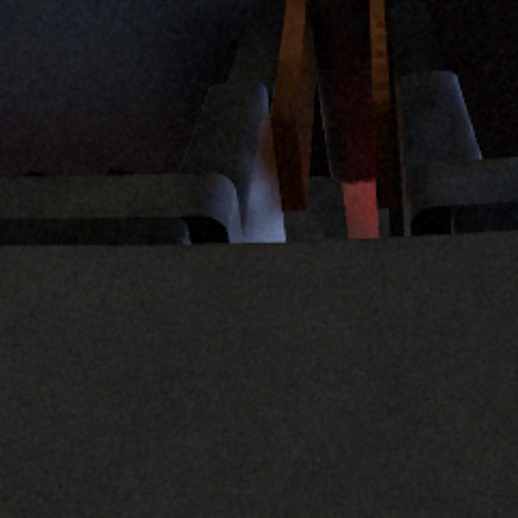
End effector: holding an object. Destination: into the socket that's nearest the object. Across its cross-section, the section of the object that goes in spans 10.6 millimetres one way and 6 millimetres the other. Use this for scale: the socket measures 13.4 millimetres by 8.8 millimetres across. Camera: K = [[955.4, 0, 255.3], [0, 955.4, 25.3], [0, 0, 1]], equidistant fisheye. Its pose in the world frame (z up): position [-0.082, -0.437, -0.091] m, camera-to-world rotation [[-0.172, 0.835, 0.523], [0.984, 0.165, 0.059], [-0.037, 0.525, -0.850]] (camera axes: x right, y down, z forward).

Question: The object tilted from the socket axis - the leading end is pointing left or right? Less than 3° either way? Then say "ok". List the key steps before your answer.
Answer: Leading end at (362, 233)
50 mm back along its center line: (346, 78)
If it were straight, that would be at (410, 75)
The difference has a component of 59.7 px left
At about 5.98 px/mm, that's 59.7 / 5.98 = 10.0 mm
Its rear end leans asin(10.0 / 50) = 12° that way, so its leading end points right
=> Right

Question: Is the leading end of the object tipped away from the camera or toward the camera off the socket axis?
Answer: Away

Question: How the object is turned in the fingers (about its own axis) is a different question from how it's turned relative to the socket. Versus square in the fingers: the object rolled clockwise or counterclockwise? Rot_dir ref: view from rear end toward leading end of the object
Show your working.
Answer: Across its leading end, its midline runs from (348, 235) to (376, 231)
Square in the fingers, that would run from (348, 233) to (376, 232)
So it's rolled about 6° counterclockwise
=> Counterclockwise

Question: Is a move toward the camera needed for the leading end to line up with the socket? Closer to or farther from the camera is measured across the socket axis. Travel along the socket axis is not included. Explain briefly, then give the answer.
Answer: Leading end at (362, 233), socket at (345, 245)
Gap along the axis ≈ 2.4 mm
Pushed straight in, it lands at (360, 239)
Its miss has a component of 10.5 px away from the camera
Scale that way ≈ 4.02 px/mm
Offset = 10.5 / 4.02 = 2.6 mm
=> Yes

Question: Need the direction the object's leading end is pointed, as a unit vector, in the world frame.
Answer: [0.92, 0.29, -0.26]

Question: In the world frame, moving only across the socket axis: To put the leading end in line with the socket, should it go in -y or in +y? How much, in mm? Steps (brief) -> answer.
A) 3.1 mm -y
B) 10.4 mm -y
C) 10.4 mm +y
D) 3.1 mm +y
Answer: Move right ≈ -2.6 mm, along [-0.02, 0.97, 0.24]
Move away from the camera ≈ -2.6 mm, along [-0.26, 0.23, -0.94]
y: -2.6 × 0.97 + -2.6 × 0.23 = -3.1 mm
=> A

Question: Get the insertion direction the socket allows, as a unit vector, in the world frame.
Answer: [0.97, 0.08, -0.24]

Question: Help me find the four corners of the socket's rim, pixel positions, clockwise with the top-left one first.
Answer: (324, 217), (365, 220), (367, 274), (324, 272)

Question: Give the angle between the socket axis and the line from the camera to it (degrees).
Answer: 32°

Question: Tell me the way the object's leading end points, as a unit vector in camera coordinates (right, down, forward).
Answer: [0.14, 0.68, 0.72]

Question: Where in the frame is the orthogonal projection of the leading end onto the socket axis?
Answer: (347, 239)
